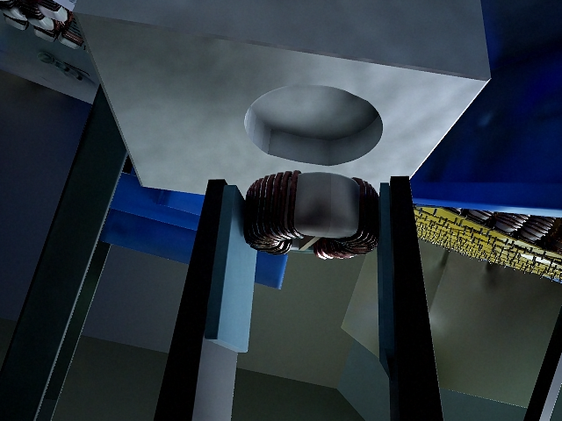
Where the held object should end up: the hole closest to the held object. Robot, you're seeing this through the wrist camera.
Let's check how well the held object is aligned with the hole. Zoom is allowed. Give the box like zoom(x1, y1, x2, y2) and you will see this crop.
zoom(220, 0, 490, 270)
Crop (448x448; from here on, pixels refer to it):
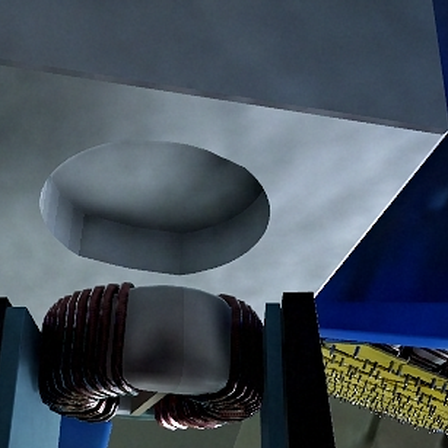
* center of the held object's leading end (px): (152, 314)
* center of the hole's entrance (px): (153, 217)
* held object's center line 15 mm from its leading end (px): (149, 400)
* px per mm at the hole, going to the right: 5.5
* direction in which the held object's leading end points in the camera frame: [0.05, -0.96, 0.29]
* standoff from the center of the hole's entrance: 20.2 mm
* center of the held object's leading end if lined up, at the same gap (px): (145, 315)
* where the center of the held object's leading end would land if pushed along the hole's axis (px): (160, 216)
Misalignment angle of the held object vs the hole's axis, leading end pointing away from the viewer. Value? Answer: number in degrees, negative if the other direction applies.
-8.0
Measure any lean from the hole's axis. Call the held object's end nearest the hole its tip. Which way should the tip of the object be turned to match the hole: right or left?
Right
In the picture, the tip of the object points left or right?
left
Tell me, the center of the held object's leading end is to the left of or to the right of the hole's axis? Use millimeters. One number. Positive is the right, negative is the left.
1.2
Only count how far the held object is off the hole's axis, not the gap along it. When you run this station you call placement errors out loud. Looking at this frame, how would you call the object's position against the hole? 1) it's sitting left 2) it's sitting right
2
